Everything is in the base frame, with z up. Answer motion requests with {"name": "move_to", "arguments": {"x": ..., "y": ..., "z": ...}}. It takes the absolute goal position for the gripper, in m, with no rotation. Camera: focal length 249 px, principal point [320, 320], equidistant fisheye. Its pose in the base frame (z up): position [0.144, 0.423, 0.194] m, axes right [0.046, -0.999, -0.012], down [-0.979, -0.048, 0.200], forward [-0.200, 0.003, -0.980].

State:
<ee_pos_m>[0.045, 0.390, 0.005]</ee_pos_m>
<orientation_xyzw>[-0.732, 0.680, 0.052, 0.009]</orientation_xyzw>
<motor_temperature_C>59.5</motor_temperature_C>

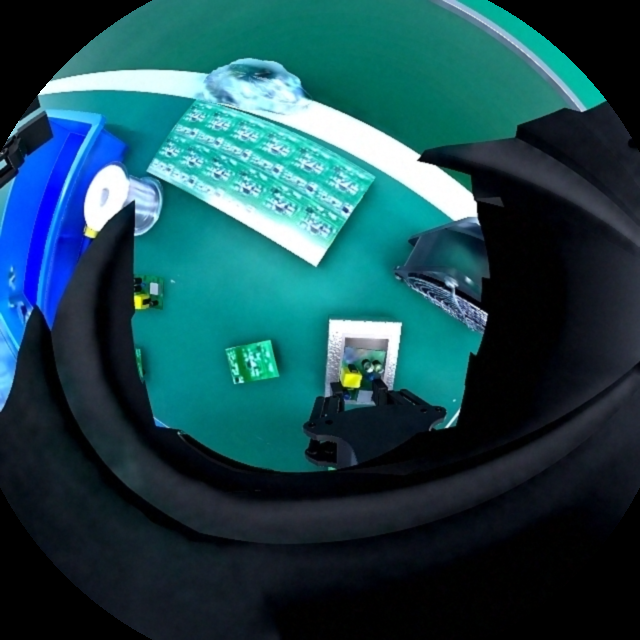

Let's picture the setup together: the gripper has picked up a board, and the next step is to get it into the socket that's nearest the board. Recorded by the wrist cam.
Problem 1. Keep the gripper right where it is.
{"name": "move_to", "arguments": {"x": 0.045, "y": 0.390, "z": 0.005}}
